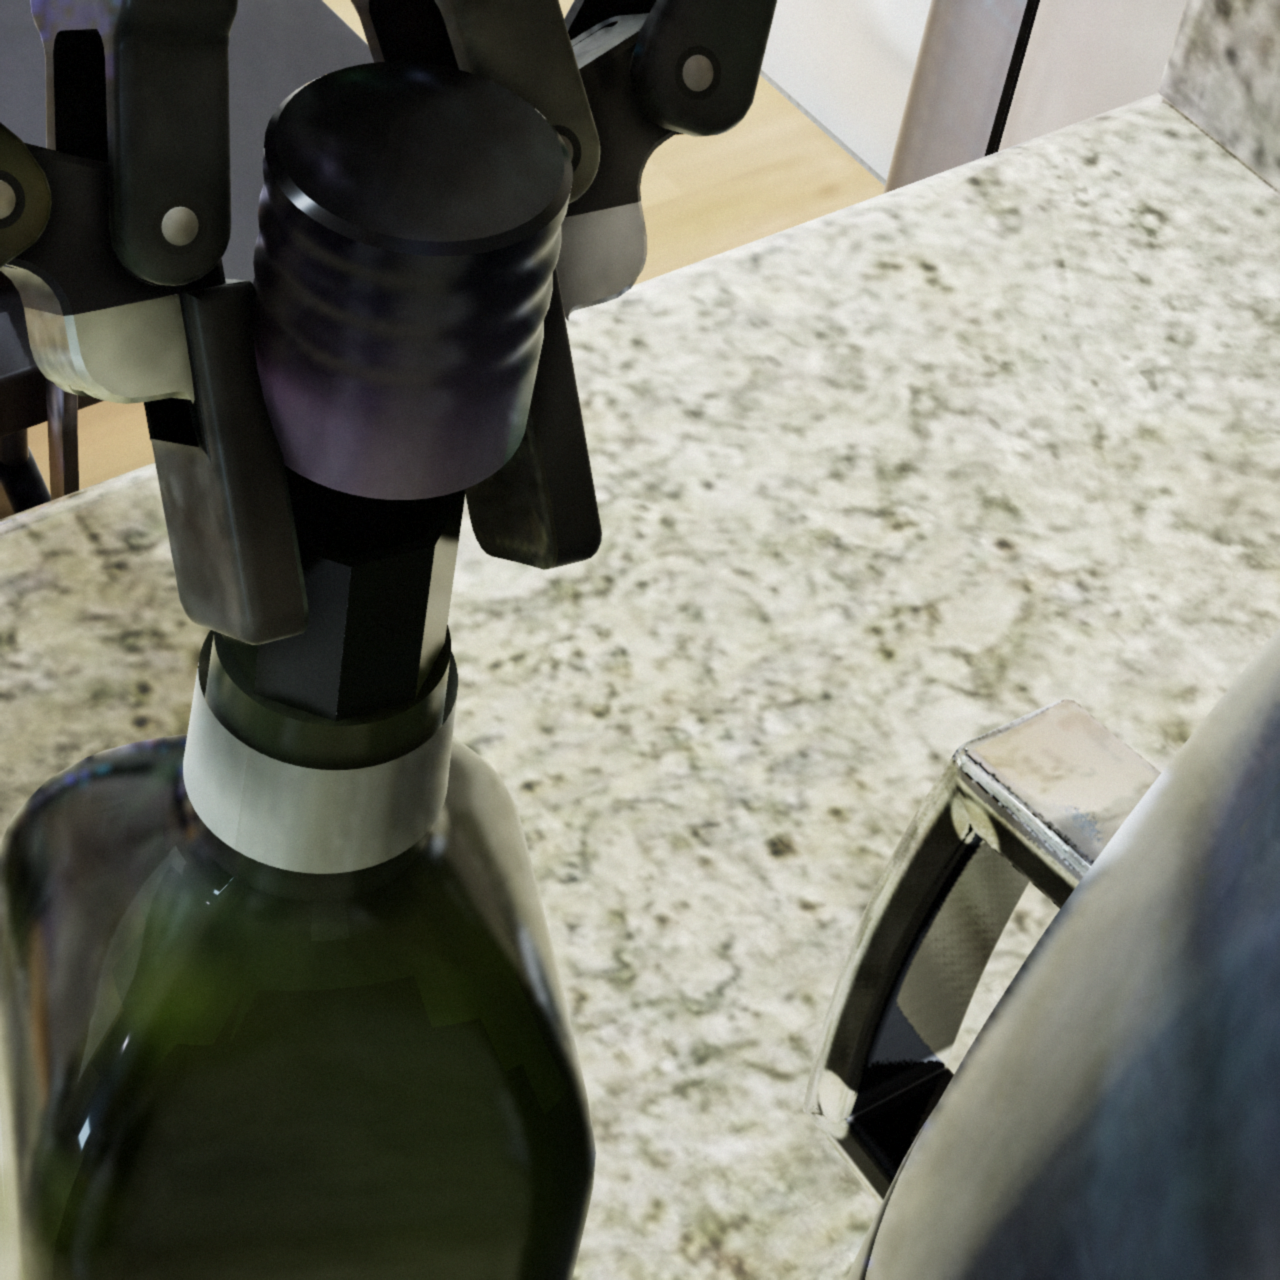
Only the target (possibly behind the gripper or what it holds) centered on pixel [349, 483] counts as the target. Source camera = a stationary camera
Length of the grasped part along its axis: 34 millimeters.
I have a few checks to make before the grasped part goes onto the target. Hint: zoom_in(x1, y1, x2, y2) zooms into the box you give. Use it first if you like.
zoom_in(30, 0, 750, 720)
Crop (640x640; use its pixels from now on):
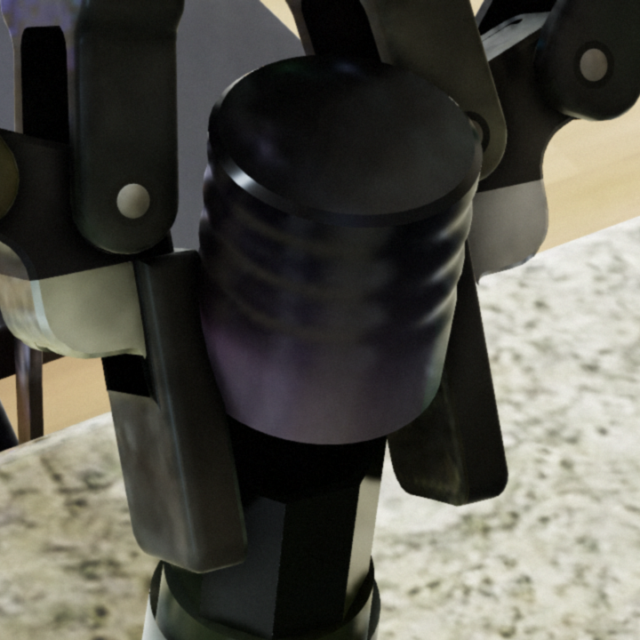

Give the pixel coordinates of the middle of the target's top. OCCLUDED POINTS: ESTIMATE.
(284, 429)

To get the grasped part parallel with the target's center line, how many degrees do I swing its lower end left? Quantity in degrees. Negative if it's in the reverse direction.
-1.2

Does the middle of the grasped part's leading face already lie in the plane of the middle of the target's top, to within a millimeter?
no

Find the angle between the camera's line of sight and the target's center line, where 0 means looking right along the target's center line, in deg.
46.6

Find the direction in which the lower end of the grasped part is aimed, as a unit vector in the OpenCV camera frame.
[-0.16, 0.68, 0.71]

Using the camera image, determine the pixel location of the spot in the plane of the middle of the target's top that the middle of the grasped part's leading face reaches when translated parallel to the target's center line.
(306, 435)

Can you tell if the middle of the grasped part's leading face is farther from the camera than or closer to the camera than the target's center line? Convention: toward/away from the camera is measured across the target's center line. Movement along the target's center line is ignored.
closer

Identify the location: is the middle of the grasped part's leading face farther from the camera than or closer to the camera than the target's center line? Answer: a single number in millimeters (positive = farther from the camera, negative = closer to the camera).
-1

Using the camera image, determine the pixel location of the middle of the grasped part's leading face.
(315, 355)

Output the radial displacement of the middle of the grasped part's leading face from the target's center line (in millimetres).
3
